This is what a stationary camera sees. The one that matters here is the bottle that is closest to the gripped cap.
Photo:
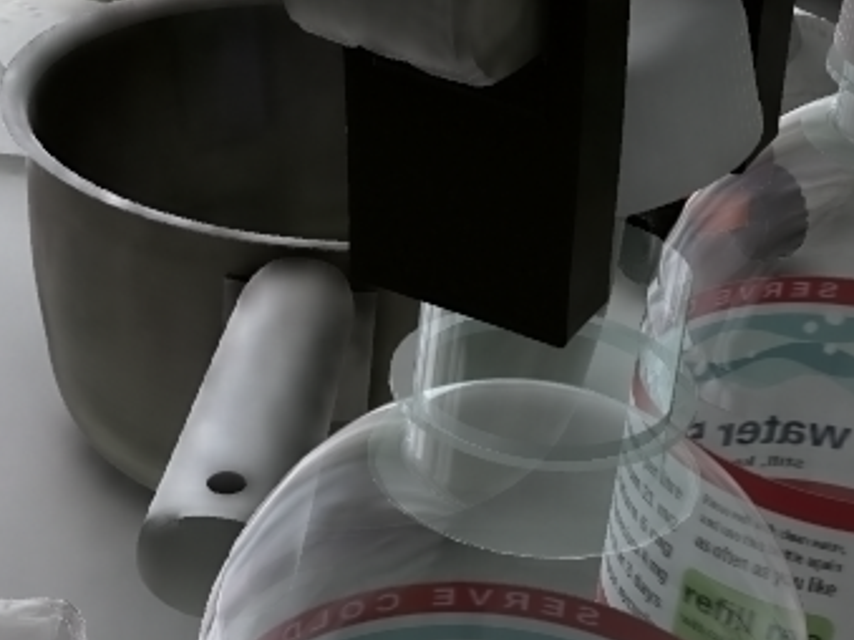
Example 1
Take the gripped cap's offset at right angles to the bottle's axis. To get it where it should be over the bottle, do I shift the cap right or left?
left

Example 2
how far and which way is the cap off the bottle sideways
2.1 mm right

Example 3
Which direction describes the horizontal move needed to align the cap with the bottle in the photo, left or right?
Left

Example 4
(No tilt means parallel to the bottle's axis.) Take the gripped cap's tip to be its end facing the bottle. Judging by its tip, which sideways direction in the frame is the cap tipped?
Right

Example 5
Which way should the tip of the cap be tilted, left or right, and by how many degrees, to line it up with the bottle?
Left, 17 degrees
